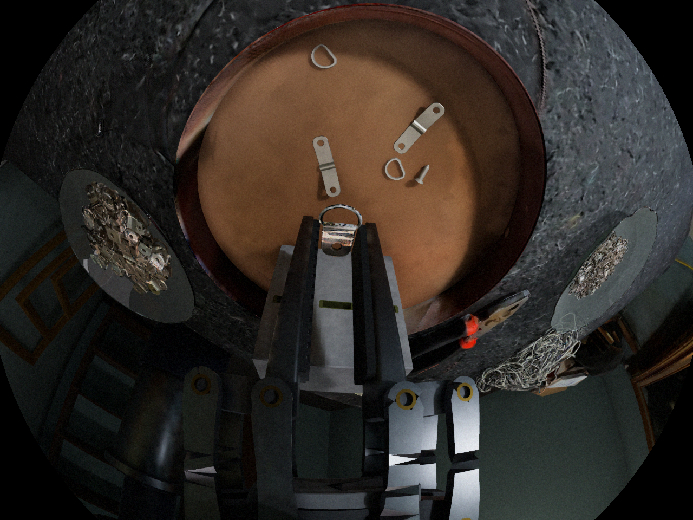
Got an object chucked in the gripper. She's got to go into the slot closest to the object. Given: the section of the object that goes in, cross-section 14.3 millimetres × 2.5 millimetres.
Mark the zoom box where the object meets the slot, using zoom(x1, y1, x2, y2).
zoom(270, 180, 420, 330)
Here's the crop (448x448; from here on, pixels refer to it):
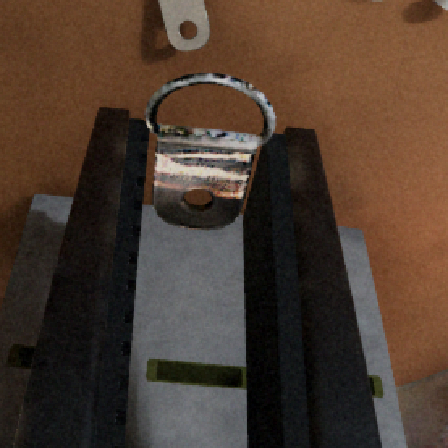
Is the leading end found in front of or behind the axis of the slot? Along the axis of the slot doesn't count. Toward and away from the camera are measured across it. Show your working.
Leading end at (193, 227), slot at (199, 374)
Gap along the axis ≈ 32.3 mm
Pushed straight in, it lands at (174, 354)
Its miss has a component of 14.8 px away from the viewer
Scale that way ≈ 4.08 px/mm
Offset = 14.8 / 4.08 = 3.6 mm
Answer: behind
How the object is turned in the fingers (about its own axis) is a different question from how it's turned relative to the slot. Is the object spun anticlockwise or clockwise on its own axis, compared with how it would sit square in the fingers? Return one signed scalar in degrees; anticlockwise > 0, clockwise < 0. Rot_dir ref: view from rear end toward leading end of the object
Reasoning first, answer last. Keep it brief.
Across its leading end, its midline runs from (161, 224) to (225, 231)
Square in the fingers, that would run from (161, 225) to (225, 230)
So it's rolled about 2° clockwise
Answer: -2
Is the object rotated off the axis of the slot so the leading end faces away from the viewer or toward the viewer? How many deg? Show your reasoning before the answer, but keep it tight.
If it were straight, the object would be seen about 50° from end-on
It's seen about 42° from end-on
Its rear end leans 50 - 42 = 8° toward the viewer, so its leading end points away from the viewer
Answer: 8° away
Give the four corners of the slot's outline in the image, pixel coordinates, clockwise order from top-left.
(156, 360), (241, 368), (242, 387), (155, 379)
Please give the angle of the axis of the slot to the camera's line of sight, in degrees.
38
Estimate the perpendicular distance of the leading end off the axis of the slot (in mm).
6.4
